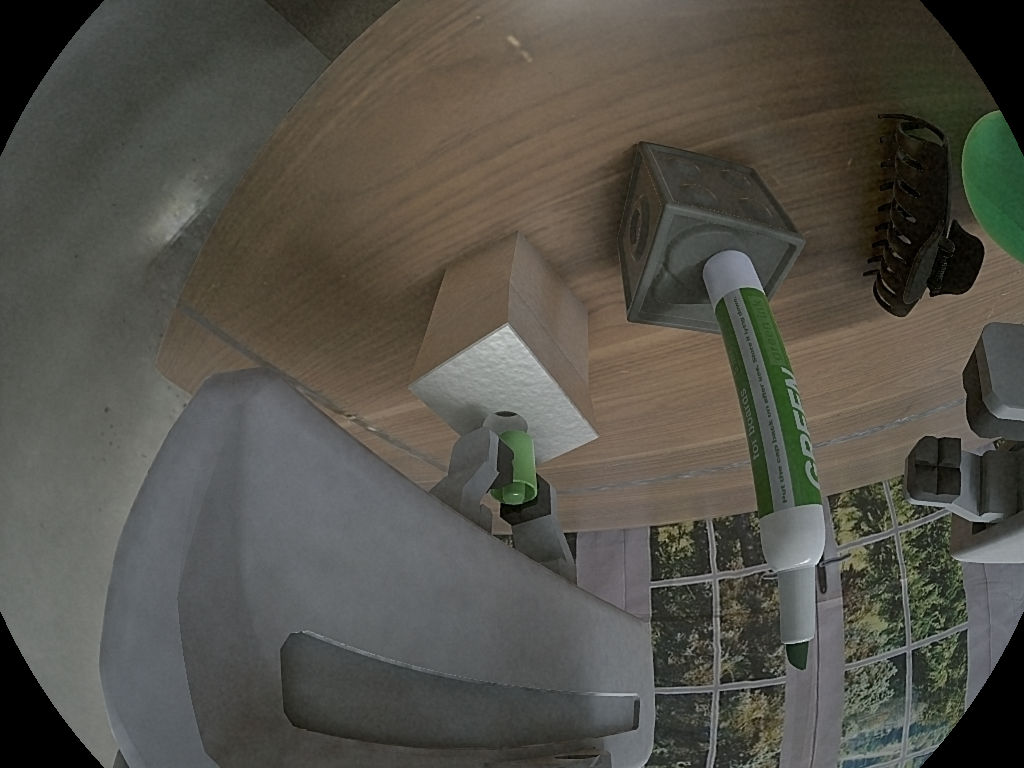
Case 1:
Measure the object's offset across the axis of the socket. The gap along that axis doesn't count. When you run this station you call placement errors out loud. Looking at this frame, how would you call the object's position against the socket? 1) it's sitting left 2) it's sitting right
2
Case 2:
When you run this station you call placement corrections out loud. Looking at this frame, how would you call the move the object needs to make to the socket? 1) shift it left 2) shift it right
1
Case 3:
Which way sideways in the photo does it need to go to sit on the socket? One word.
left
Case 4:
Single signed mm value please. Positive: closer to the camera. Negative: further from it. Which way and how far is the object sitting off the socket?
-4.5
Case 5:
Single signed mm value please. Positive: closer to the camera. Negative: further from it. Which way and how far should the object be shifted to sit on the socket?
4.5
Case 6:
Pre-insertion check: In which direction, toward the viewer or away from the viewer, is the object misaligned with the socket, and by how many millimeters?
Away from the viewer, 4.5 mm
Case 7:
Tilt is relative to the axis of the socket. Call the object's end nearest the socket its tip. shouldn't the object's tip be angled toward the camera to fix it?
no
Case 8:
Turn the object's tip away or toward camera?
away
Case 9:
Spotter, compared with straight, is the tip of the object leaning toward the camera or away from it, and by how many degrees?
Toward the camera, 4°
